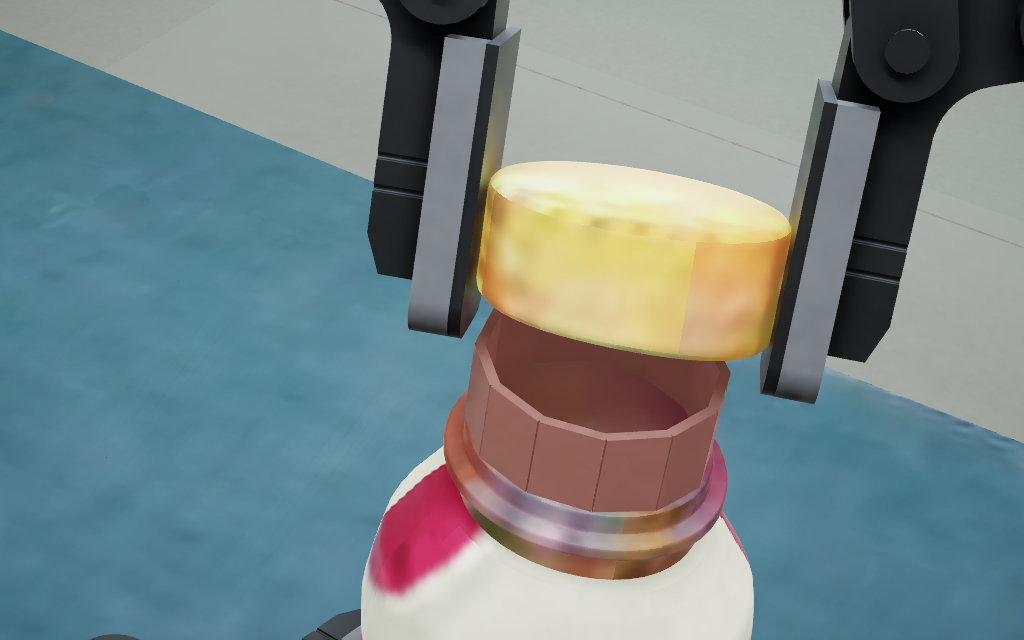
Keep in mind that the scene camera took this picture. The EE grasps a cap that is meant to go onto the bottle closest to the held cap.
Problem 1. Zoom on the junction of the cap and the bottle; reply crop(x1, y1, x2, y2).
crop(360, 50, 910, 600)
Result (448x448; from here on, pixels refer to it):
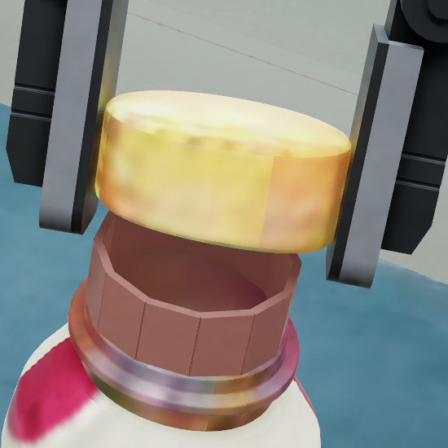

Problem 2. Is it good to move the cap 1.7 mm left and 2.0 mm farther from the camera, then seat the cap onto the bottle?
No. That move goes the wrong way. Tilt the cap's top 18 degrees closer to the camera, pivoting on its bottom. Shift the cap 1.7 mm left and 2.0 mm closer to the camera. Then guide it straight on.
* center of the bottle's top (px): x=198, y=250
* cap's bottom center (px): x=215, y=217
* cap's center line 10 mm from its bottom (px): x=225, y=156
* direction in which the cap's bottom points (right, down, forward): [-0.14, 0.94, 0.30]
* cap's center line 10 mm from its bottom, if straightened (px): x=225, y=165
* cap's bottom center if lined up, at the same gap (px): x=203, y=222
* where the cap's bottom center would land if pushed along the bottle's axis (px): x=210, y=245
